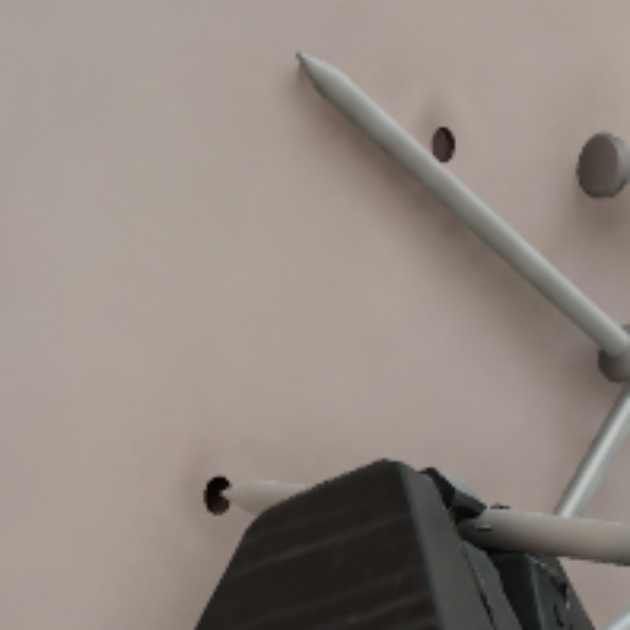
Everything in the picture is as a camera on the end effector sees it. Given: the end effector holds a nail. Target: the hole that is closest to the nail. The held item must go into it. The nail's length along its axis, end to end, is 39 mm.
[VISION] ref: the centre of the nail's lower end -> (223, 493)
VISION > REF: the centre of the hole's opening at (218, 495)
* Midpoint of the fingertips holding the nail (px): (394, 545)
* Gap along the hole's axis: 7 mm
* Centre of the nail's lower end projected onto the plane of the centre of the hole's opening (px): (142, 483)
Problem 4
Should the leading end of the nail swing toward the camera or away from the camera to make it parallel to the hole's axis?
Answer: Toward
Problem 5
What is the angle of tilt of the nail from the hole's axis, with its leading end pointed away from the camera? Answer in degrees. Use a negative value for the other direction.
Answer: 4.7
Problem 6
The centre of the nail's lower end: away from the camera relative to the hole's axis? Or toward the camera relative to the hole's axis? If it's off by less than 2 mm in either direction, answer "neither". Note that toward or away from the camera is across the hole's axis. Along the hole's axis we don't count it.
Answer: Toward
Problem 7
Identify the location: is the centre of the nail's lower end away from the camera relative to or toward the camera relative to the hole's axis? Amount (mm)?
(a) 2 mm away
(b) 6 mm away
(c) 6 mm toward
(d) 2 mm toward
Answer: c
